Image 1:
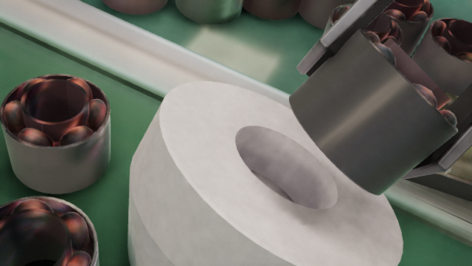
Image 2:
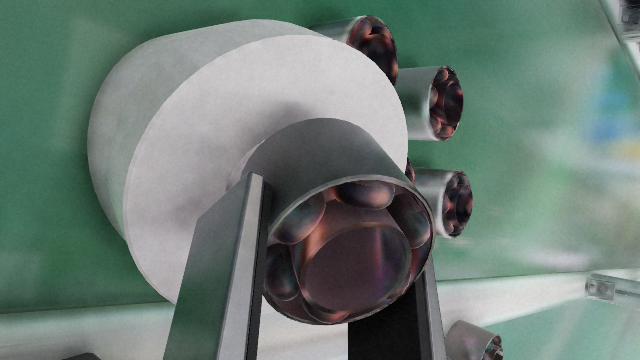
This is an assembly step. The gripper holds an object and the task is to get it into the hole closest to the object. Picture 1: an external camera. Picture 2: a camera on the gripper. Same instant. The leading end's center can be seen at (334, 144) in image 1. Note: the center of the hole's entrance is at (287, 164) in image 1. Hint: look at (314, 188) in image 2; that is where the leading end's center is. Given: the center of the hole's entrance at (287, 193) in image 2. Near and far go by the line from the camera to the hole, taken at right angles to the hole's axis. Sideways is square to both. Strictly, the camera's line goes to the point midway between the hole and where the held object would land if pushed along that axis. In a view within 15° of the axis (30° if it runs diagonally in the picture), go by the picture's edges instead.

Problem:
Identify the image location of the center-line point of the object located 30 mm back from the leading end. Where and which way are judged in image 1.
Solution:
(403, 83)

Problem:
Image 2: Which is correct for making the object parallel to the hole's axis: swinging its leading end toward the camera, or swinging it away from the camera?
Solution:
toward

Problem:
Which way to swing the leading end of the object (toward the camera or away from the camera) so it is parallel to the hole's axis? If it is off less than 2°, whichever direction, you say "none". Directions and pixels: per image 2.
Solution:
toward

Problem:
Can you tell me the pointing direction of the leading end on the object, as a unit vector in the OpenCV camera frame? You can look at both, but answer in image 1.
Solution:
[-0.68, 0.66, 0.32]

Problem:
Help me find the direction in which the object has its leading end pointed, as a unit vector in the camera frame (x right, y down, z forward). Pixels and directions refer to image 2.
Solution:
[-0.28, -0.50, 0.82]

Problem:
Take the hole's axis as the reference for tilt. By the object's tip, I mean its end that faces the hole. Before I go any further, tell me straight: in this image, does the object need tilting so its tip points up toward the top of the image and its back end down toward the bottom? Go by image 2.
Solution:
No

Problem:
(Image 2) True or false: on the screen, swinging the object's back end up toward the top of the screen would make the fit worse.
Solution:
False

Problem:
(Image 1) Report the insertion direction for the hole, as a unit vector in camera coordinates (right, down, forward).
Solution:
[-0.49, 0.75, 0.45]

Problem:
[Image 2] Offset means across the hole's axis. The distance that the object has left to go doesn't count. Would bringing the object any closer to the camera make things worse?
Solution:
Yes

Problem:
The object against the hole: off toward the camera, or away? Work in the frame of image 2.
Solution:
toward the camera

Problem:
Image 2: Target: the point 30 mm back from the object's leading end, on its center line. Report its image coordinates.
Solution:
(347, 252)

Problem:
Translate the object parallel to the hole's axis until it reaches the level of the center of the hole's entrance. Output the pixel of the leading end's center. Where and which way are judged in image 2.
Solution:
(281, 158)

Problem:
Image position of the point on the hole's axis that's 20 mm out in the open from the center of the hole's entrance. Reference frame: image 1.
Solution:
(316, 125)

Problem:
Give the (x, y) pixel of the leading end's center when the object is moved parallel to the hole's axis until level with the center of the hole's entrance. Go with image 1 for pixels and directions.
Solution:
(299, 189)

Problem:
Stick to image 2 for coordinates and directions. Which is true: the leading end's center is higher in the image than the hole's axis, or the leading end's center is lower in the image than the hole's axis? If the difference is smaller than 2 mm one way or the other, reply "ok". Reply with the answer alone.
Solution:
higher

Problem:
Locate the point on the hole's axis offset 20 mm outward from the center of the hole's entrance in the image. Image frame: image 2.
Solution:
(315, 221)

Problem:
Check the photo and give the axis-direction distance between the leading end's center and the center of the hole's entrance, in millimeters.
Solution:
22.2 mm
